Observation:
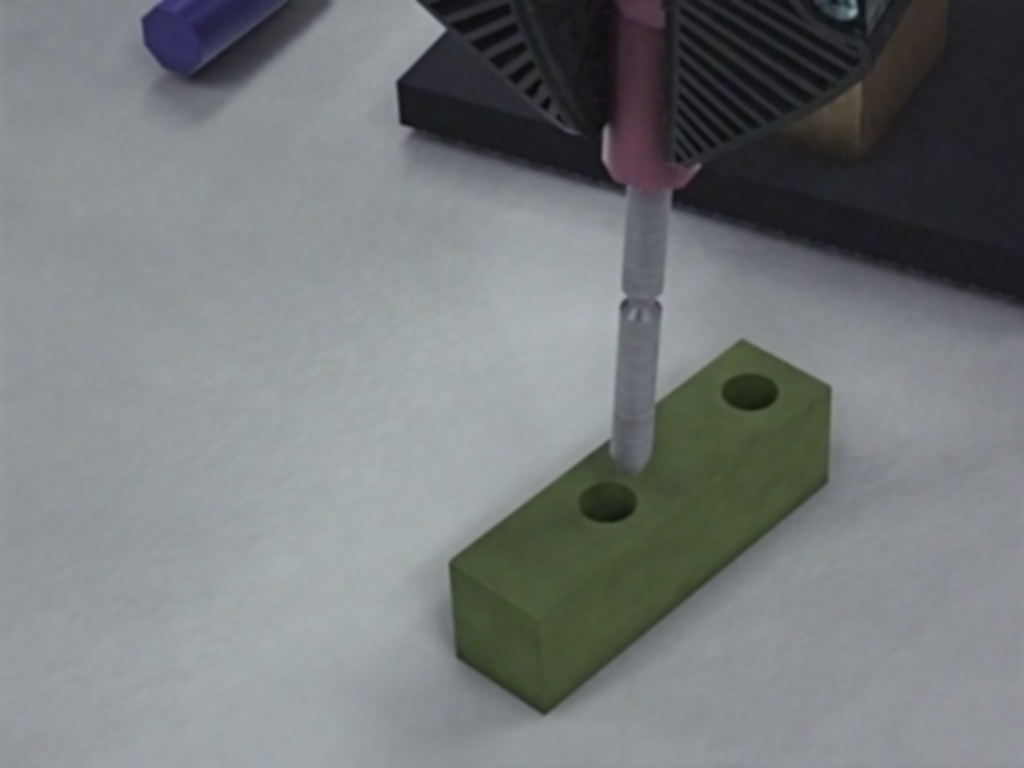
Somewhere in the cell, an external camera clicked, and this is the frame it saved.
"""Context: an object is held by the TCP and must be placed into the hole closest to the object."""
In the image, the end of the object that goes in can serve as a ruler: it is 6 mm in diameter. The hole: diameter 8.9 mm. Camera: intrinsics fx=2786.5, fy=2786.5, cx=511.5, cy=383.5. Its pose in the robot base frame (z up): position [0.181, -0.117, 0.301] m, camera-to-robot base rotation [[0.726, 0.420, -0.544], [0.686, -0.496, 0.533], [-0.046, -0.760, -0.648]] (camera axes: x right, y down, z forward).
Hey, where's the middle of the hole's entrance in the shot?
(607, 502)
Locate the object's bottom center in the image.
(629, 469)
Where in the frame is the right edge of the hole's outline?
(637, 501)
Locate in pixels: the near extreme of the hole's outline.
(608, 523)
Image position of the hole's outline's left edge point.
(577, 503)
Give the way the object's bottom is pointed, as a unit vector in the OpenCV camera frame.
[-0.02, 0.75, 0.66]
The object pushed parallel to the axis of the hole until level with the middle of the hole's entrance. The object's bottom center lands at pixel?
(630, 503)
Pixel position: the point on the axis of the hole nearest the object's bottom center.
(606, 469)
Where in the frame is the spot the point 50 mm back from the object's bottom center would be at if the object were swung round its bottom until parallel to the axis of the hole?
(622, 193)
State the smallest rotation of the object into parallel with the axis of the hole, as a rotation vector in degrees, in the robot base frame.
[2, -3, 0]
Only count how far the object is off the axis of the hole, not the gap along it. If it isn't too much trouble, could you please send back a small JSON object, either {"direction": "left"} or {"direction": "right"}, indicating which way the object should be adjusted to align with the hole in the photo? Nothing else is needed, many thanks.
{"direction": "left"}
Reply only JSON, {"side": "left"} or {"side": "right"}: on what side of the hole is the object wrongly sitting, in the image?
{"side": "right"}
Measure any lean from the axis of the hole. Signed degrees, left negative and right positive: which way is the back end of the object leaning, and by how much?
+4°
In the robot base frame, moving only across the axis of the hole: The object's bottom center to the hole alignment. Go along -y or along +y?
-y
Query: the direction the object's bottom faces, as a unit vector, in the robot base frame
[-0.06, -0.04, -1.00]
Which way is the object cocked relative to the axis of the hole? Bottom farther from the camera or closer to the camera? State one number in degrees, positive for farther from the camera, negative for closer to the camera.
1
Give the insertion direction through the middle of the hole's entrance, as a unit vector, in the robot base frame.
[0.00, 0.00, -1.00]
